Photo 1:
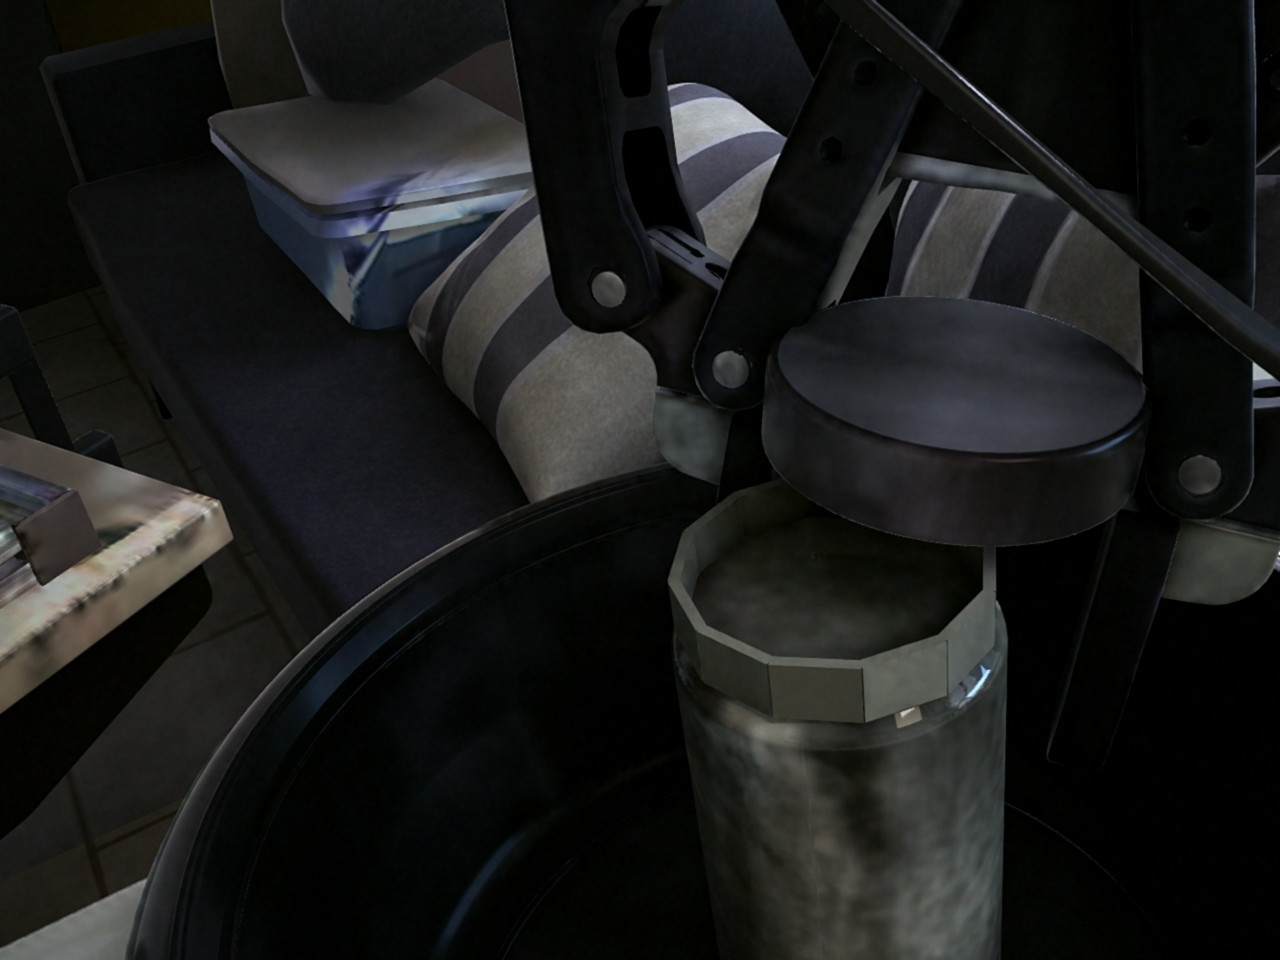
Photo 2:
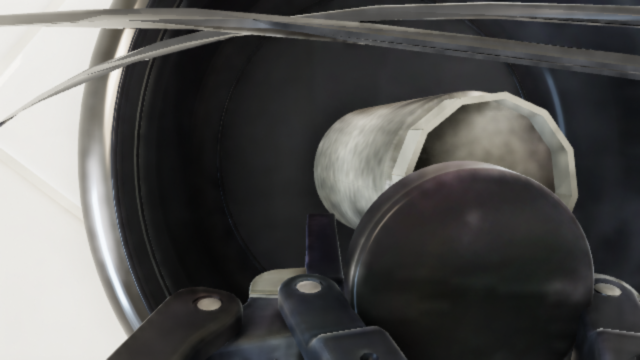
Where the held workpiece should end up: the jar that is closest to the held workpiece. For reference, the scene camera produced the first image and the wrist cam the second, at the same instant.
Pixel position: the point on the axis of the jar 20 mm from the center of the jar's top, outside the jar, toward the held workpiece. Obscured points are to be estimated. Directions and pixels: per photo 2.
[546, 194]

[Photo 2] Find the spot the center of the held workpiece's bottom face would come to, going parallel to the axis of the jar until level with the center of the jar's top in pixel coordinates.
[444, 268]

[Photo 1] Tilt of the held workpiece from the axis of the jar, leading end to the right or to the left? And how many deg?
Left, 8.1°

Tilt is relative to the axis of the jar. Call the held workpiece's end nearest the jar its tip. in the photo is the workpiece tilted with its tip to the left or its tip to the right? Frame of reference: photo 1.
left

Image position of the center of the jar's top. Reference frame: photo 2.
[493, 186]

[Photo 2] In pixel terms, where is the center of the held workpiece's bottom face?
[457, 274]

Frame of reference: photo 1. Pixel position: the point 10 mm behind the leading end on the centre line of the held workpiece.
[955, 373]

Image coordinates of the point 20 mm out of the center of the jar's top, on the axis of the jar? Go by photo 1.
[821, 414]

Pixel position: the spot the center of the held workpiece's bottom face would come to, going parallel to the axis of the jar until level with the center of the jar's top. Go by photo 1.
[944, 490]

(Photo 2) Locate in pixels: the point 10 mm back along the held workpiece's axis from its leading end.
[474, 291]

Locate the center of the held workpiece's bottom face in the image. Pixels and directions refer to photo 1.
[944, 447]

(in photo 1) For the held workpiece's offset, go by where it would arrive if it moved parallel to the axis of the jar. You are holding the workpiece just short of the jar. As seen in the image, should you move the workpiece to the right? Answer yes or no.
No

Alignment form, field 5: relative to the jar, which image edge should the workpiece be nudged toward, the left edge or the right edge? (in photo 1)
Left edge

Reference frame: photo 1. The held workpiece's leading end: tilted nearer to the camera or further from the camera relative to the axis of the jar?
Nearer

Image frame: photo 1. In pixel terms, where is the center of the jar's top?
[831, 559]

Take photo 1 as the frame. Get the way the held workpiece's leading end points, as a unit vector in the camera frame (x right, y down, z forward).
[-0.02, 0.86, 0.51]

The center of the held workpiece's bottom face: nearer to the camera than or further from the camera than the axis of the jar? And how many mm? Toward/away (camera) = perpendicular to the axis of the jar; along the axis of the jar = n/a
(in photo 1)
Further, 14 mm

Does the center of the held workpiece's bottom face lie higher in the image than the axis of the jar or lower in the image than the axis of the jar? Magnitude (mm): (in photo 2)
Lower, 19 mm
